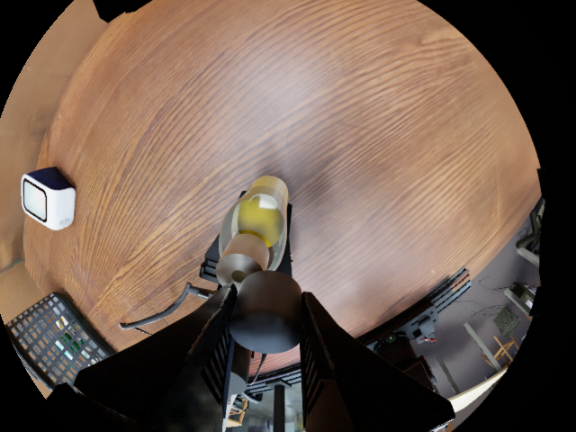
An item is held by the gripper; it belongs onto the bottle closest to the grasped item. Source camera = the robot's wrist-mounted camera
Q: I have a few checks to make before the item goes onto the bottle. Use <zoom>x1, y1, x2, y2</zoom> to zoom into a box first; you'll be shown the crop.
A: <zoom>160, 190, 350, 380</zoom>
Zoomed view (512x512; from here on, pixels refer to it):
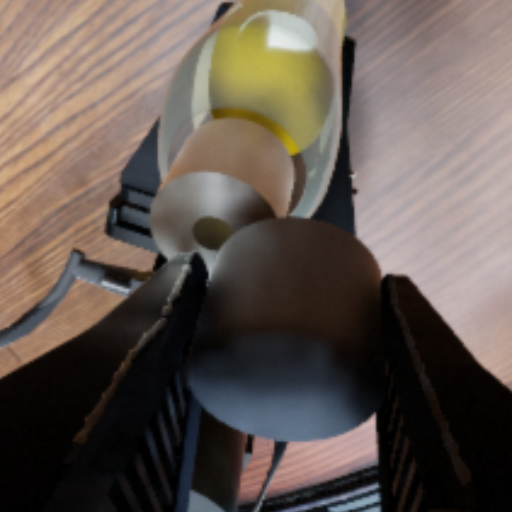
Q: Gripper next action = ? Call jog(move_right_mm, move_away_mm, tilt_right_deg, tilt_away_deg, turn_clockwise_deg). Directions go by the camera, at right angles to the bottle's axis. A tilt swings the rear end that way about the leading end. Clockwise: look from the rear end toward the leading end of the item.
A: jog(-17.8, -3.7, 0, -2, 0)
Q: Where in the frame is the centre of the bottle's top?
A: [212, 233]
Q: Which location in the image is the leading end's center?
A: [297, 285]
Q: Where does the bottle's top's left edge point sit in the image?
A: [147, 215]
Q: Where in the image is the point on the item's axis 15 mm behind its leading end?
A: [290, 342]
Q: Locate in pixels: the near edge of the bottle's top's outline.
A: [223, 176]
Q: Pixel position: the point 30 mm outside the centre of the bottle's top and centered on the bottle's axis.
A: [172, 344]
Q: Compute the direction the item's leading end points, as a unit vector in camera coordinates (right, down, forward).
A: [0.01, -0.35, 0.94]
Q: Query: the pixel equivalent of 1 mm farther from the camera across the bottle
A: 4.1
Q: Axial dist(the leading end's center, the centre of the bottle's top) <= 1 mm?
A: No
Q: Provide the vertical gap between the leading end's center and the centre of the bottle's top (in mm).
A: 4.4
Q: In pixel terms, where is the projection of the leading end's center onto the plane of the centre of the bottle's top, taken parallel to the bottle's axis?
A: [298, 270]
